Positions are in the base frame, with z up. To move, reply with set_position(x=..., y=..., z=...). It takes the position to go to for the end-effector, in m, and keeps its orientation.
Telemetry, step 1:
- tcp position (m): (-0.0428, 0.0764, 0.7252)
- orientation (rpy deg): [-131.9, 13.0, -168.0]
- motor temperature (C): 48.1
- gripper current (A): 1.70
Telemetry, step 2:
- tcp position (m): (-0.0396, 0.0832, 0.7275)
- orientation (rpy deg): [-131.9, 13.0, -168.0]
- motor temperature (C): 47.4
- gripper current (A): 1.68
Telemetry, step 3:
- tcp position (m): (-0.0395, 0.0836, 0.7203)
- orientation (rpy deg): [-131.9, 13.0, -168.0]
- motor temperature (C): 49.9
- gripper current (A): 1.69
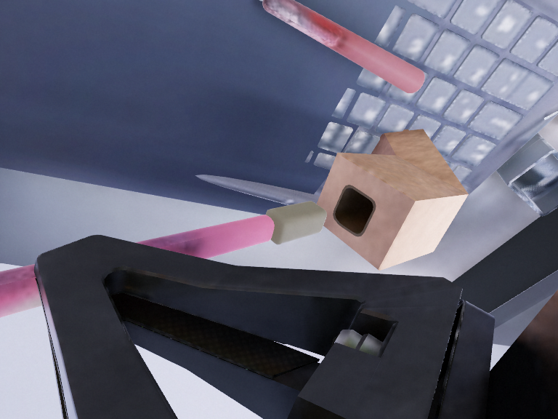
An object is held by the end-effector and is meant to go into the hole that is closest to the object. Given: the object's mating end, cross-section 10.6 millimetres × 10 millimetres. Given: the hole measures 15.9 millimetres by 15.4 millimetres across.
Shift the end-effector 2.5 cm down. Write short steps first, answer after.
Now at (-0.0395, 0.0836, 0.7203)
Move by (0.0000, 0.0000, -0.0250)
x: -0.0395 + 0.0000 = -0.0395
y: 0.0836 + 0.0000 = 0.0836
z: 0.7203 - 0.0250 = 0.6953
Answer: set_position(x=-0.0395, y=0.0836, z=0.6953)
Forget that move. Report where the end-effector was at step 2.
(-0.0396, 0.0832, 0.7275)
